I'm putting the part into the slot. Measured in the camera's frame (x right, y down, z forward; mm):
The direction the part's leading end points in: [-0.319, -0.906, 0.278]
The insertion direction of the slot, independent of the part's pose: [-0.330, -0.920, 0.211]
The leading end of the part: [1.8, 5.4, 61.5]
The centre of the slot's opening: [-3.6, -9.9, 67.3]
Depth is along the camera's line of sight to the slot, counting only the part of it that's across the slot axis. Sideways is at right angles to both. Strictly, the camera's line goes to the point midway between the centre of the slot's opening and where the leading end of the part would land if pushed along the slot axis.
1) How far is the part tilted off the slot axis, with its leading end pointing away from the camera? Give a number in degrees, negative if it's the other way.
+4

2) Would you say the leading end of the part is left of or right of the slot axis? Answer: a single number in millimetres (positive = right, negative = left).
-0.1

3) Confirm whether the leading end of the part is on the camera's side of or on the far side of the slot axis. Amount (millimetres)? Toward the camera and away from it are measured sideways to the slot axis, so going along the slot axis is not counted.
Camera's side, 2.2 mm
